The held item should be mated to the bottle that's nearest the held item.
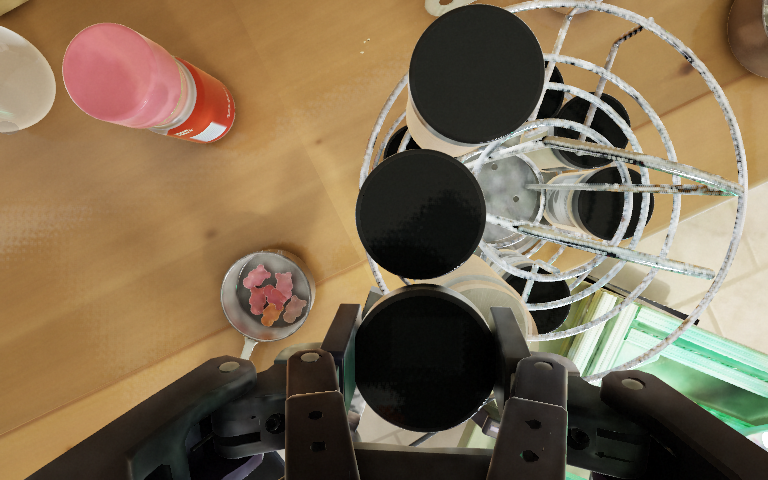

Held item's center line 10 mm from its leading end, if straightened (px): (425, 361)

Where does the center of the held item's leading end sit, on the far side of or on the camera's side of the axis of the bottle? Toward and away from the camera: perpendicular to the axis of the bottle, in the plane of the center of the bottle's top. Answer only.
Camera's side

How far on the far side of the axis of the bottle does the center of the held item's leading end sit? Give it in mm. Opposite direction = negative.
-7.5
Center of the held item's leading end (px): (424, 350)
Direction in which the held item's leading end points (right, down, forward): [0.10, -0.07, 0.99]
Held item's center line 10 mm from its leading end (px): (423, 360)

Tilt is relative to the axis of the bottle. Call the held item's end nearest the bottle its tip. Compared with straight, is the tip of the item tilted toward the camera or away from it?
The tip is tilted 3° away from the camera.

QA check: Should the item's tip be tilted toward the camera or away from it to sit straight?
The tip should be tilted 3° toward the camera.
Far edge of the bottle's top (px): (491, 378)
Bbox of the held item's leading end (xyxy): [356, 283, 493, 417]
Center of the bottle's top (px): (475, 332)
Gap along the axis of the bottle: 23.3 mm

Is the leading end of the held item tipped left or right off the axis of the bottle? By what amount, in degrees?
3 degrees right

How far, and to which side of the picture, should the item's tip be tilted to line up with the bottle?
3° to the left
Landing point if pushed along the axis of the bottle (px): (421, 330)
